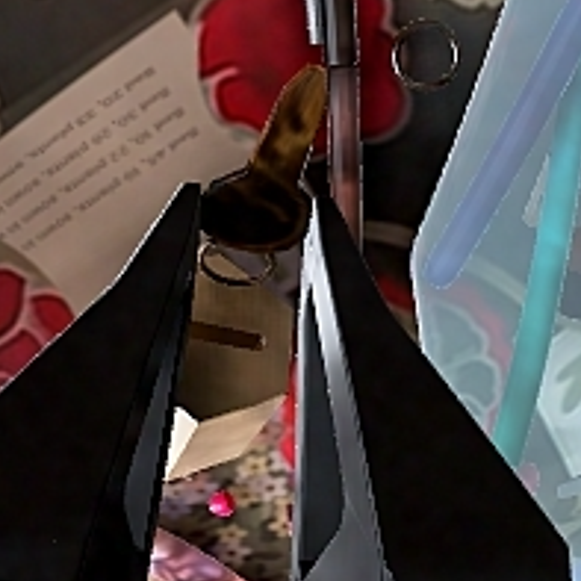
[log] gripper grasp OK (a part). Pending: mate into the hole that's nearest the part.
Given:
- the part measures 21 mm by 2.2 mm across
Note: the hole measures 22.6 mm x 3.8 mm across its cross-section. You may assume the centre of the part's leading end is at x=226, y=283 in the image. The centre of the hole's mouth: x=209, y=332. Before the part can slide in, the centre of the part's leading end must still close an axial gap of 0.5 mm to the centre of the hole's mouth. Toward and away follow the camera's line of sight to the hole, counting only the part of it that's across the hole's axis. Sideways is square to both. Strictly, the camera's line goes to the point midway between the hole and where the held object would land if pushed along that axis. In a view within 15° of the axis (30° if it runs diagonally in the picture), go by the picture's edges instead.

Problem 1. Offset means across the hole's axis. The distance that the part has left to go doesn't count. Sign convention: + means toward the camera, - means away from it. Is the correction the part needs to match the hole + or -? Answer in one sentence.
The correction is +.
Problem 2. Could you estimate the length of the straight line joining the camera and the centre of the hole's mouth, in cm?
13.6 cm
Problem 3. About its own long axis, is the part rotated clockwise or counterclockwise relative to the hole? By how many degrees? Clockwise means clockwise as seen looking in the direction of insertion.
Clockwise, 1 deg
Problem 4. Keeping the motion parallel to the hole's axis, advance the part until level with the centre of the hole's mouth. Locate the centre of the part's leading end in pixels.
x=226, y=284
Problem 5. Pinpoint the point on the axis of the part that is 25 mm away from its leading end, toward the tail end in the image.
x=260, y=203
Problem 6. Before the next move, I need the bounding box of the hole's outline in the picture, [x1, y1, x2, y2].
[150, 314, 267, 350]
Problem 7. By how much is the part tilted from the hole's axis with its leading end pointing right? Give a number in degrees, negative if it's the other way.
1
